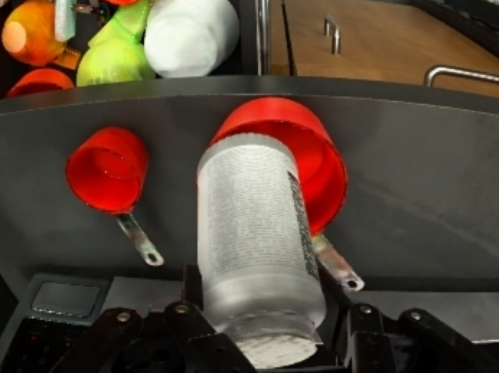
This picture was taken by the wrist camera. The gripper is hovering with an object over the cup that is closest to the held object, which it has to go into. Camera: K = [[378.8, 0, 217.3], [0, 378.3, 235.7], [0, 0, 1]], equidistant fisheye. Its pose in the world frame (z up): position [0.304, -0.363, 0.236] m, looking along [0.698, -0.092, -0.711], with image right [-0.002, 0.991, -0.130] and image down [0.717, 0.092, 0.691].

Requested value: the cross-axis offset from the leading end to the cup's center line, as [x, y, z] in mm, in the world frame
[23.2, 15.4, 0.0]
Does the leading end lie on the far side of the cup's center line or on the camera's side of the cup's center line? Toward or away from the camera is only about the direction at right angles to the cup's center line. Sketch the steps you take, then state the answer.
Leading end at [246, 167], cup at [271, 189]
Gap along the axis ≈ 13.4 mm
Pushed straight in, it lands at [248, 154]
Its miss has a component of 32.8 px towards the camera
Scale that way ≈ 1.41 px/mm
Offset = 32.8 / 1.41 = 23.3 mm
Answer: Camera's side
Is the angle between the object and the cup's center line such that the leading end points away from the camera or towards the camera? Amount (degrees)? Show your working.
If it were straight, the object would be seen about 34° from end-on
It's seen about 44° from end-on
Its tail end leans 44 - 34 = 10° away from the camera, so its leading end points towards the camera
Answer: 10° towards
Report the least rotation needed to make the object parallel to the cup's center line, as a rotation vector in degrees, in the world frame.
[9, -10, 0]
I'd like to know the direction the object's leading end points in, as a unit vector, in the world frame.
[-0.17, -0.15, -0.97]
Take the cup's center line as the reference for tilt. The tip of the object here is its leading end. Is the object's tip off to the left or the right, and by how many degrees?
The left, 9°
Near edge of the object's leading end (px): [249, 131]
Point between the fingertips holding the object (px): [253, 282]
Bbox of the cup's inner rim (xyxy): [199, 123, 344, 242]
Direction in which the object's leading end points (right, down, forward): [-0.03, -0.81, 0.59]
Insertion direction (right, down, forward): [0.13, -0.69, 0.71]
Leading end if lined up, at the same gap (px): [271, 203]
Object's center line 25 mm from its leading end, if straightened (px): [242, 196]
